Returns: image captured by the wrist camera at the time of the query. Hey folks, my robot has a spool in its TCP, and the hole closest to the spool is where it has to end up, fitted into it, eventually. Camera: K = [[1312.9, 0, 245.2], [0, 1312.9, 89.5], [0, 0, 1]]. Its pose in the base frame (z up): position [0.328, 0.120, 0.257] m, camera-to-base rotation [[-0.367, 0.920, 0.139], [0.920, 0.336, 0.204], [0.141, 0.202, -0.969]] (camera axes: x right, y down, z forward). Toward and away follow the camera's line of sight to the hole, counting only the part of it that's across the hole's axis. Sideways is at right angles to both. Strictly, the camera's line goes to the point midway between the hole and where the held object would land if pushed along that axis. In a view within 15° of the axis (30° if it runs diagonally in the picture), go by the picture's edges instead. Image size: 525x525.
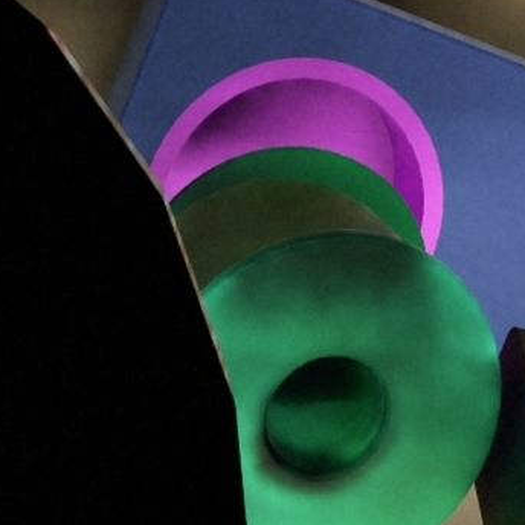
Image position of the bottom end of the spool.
x=279, y=297
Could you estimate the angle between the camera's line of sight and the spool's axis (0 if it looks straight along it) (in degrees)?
27°
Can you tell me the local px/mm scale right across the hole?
5.4
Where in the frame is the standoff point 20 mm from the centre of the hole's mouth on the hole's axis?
x=313, y=249
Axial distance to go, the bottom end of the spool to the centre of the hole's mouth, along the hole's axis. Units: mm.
36.3 mm
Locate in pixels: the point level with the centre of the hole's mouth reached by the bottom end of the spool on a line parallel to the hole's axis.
x=246, y=226
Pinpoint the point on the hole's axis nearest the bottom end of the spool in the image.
x=333, y=283
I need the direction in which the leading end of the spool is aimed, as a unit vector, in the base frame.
[-0.06, -0.05, -1.00]
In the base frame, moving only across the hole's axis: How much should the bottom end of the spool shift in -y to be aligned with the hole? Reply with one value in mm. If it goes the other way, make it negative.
-7.3
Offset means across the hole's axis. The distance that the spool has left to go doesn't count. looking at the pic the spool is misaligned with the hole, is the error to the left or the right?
to the left
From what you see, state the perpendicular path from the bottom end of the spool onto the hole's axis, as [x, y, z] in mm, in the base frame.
[-4.9, 7.3, 0.0]
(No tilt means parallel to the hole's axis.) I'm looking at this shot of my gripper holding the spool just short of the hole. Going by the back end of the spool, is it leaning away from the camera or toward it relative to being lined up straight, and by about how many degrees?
Away from the camera, 4°
